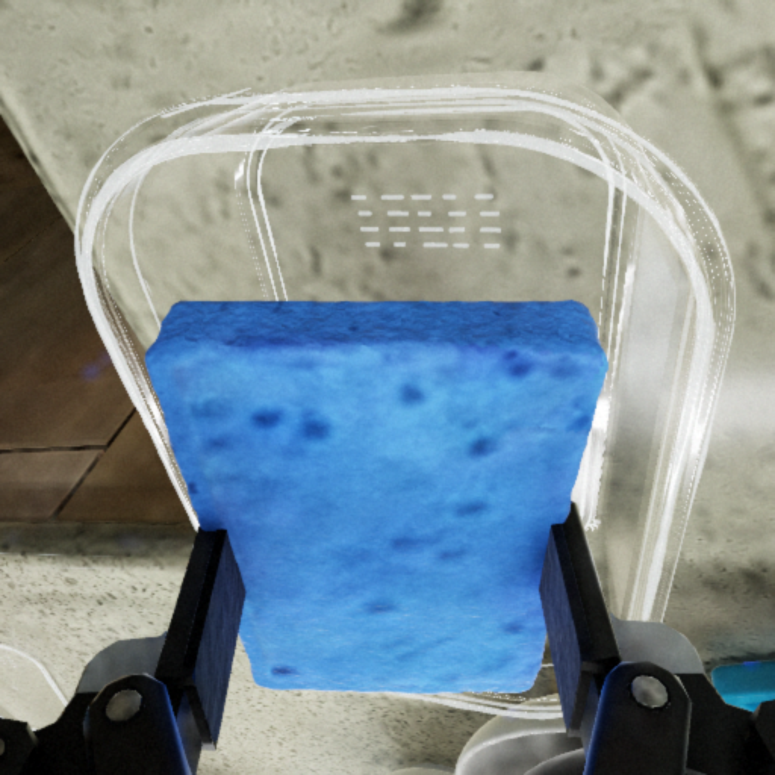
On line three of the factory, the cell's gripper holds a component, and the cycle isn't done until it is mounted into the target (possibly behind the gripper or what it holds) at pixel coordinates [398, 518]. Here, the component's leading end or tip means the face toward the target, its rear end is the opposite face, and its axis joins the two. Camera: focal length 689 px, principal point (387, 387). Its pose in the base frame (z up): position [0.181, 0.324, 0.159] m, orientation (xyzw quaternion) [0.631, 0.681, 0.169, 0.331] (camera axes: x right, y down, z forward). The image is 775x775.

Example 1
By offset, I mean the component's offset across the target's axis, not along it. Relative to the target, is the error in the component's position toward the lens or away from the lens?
Toward the lens
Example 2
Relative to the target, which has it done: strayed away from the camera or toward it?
toward
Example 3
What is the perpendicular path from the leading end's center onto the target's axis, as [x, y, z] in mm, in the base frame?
[14.9, -0.2, 0.0]
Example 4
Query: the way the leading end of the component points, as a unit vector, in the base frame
[0.00, -0.21, -0.98]
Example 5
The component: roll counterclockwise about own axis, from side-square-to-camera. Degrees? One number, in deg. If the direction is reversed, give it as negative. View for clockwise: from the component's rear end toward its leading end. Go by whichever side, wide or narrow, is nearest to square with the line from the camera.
+3
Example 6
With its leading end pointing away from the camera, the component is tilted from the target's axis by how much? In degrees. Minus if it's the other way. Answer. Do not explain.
+2
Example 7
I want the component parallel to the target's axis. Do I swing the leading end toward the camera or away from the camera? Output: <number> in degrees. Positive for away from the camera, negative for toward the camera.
-2
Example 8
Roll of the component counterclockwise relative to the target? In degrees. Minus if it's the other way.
-5
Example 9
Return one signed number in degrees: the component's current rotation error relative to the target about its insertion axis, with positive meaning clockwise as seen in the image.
5
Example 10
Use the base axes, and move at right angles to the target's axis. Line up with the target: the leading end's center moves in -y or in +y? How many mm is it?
-y, 0.2 mm
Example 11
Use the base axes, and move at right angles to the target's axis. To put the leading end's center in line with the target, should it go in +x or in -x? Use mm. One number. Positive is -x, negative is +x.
-14.9
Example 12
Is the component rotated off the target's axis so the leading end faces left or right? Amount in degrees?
left, 12°
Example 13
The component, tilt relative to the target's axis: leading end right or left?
left
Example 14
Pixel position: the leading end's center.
(388, 511)
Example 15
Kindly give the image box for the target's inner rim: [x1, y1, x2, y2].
[94, 144, 694, 712]
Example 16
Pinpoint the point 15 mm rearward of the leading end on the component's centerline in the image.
(386, 570)
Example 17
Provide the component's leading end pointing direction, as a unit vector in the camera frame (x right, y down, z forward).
[0.03, -0.66, 0.75]
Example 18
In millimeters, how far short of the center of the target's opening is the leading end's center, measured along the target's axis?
9.8 mm
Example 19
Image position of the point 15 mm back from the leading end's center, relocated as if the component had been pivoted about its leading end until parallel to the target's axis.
(371, 568)
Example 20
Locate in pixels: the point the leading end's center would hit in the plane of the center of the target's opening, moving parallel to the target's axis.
(398, 477)
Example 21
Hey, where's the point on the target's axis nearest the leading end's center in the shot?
(388, 551)
